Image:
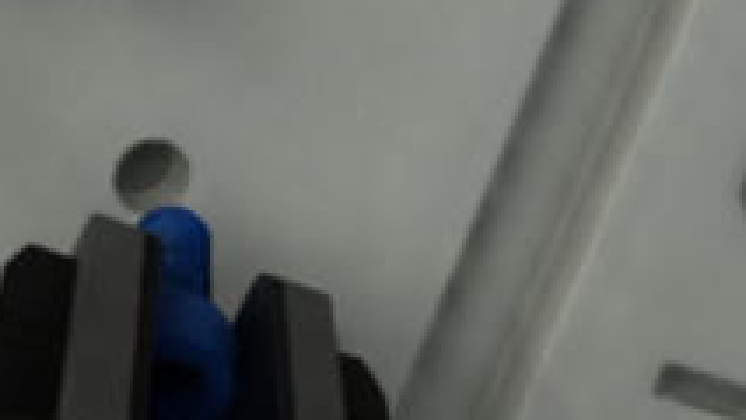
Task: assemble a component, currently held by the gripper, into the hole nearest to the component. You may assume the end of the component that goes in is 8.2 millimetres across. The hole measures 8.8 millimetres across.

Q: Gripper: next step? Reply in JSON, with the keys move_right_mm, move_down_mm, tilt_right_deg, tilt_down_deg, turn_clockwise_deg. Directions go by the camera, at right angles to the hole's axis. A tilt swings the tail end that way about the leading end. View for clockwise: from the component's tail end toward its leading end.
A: {"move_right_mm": 1.5, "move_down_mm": -1.7, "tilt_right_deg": 13, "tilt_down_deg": -13, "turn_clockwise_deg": 0}
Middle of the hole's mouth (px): (152, 177)
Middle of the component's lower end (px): (172, 237)
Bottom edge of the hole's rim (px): (152, 214)
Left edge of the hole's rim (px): (114, 180)
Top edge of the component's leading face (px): (172, 203)
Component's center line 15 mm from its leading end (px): (171, 314)
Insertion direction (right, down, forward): [-0.23, -0.22, 0.95]
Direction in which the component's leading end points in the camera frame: [0.00, -0.44, 0.90]
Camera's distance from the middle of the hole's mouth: 23.8 cm
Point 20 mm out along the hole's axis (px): (193, 229)
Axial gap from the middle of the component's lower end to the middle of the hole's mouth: 16.7 mm
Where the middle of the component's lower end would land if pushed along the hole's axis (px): (140, 192)
